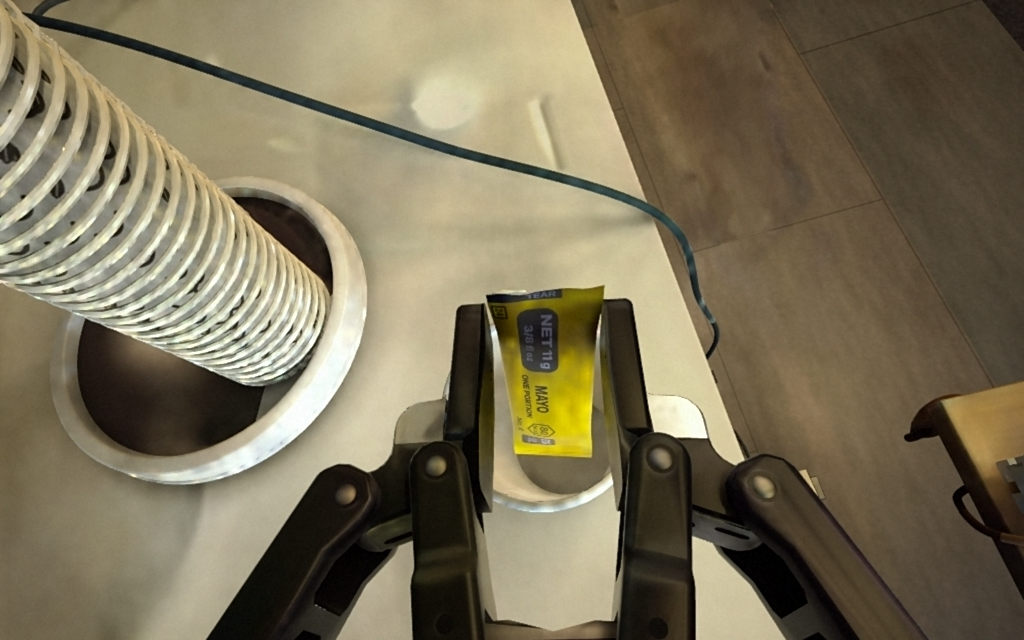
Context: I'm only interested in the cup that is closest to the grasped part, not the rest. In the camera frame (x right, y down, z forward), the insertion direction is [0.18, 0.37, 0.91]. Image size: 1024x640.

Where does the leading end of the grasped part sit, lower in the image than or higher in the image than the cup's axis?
lower

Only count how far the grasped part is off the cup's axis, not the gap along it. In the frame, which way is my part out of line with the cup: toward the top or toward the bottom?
bottom

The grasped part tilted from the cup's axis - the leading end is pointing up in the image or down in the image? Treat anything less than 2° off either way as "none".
down

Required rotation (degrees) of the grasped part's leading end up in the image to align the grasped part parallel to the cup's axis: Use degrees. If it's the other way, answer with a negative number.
15

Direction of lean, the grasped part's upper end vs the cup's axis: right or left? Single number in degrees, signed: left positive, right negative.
-6

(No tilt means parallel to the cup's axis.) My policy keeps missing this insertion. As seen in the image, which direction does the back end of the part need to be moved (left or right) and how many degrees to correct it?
Left, 6 degrees

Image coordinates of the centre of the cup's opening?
(540, 402)

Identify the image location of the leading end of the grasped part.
(553, 454)

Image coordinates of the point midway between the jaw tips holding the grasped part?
(545, 321)

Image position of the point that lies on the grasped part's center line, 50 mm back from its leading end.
(549, 389)

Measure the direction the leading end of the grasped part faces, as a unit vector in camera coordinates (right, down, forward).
[0.08, 0.60, 0.80]

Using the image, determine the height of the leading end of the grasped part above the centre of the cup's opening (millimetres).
18 mm

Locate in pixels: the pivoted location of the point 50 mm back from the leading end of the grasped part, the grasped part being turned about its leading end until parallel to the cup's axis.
(533, 430)

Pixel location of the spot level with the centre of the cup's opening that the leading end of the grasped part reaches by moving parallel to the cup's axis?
(558, 461)

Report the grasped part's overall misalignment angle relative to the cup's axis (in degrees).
16°
